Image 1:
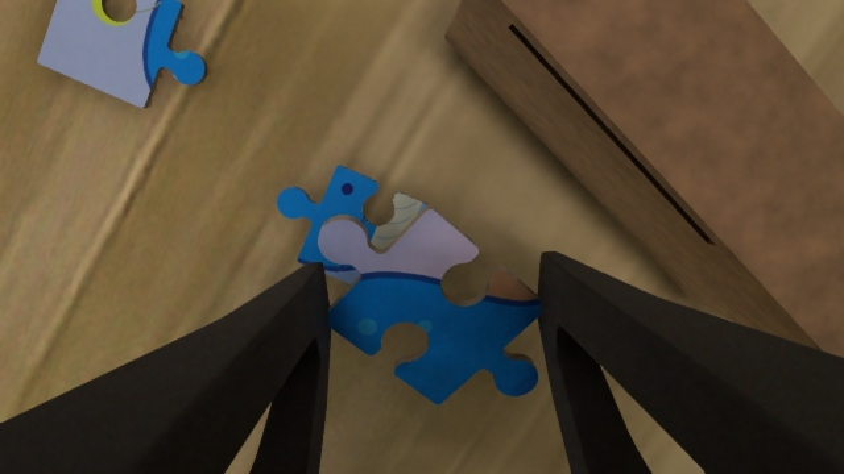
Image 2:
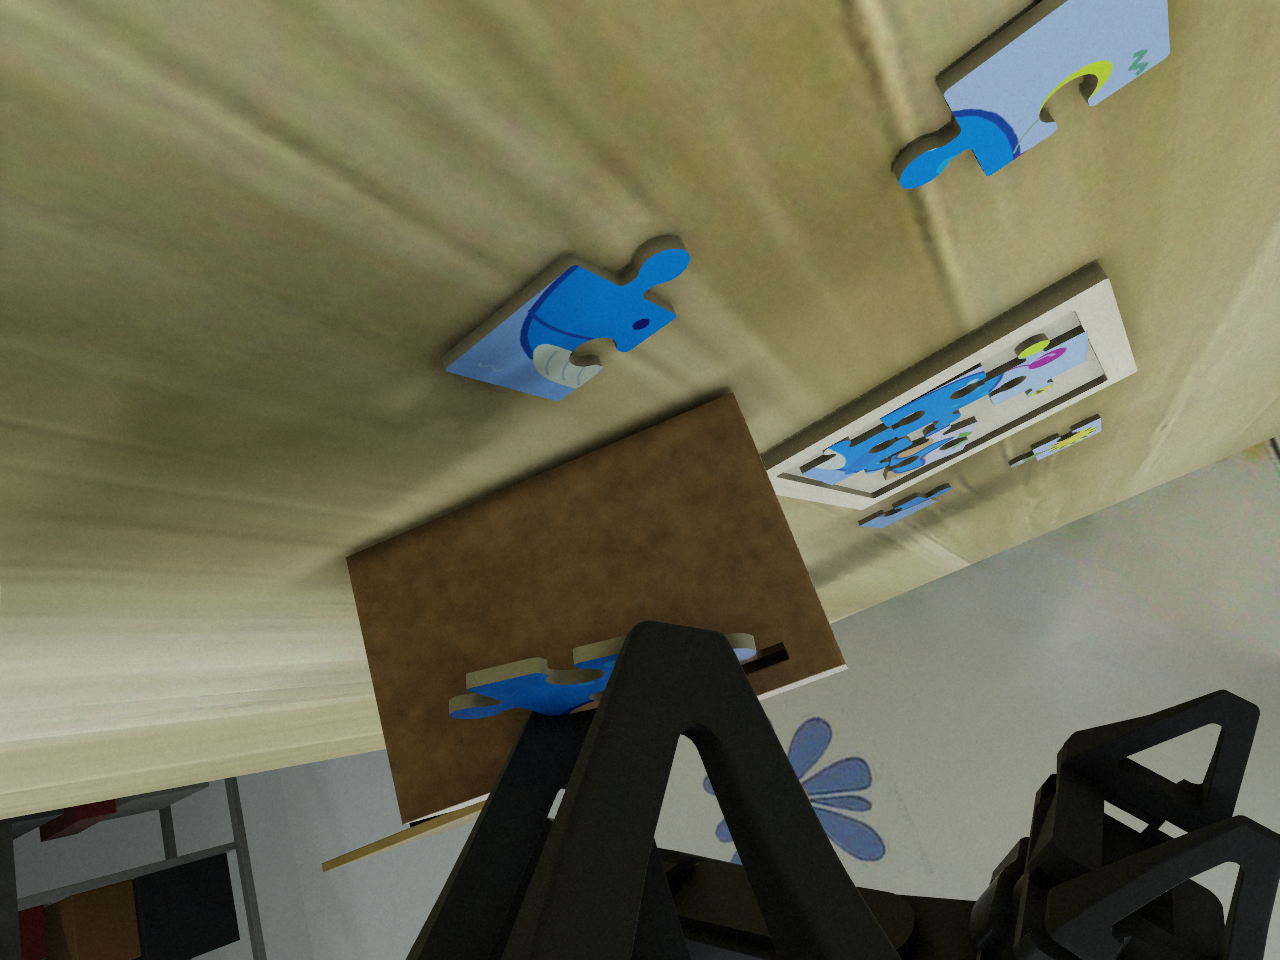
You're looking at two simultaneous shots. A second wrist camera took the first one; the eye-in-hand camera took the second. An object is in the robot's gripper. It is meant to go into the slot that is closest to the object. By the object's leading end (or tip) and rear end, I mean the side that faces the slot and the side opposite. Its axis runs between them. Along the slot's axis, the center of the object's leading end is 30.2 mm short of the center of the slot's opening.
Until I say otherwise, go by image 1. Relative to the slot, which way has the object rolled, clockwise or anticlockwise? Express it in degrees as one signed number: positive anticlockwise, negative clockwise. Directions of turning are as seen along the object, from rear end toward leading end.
-8

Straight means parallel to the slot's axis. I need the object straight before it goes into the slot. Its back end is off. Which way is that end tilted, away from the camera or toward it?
Away from the camera.

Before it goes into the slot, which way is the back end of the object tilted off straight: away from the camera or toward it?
The back end is tilted 10° away from the camera.

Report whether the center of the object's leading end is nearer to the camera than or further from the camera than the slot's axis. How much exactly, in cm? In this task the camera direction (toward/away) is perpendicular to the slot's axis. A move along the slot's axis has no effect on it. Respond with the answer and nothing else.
0.03 cm nearer
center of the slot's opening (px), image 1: [615, 139]
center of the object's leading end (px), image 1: [490, 256]
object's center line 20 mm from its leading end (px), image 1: [417, 327]
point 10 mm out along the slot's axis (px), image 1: [573, 179]
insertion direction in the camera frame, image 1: [0.71, -0.70, -0.10]
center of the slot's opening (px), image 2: [665, 694]
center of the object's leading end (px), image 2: [629, 694]
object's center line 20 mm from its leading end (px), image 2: [583, 673]
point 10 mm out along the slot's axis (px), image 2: [654, 694]
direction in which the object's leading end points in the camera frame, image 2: [0.35, 0.39, 0.85]
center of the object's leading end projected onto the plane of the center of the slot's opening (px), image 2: [668, 694]
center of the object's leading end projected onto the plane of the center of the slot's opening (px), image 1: [613, 137]
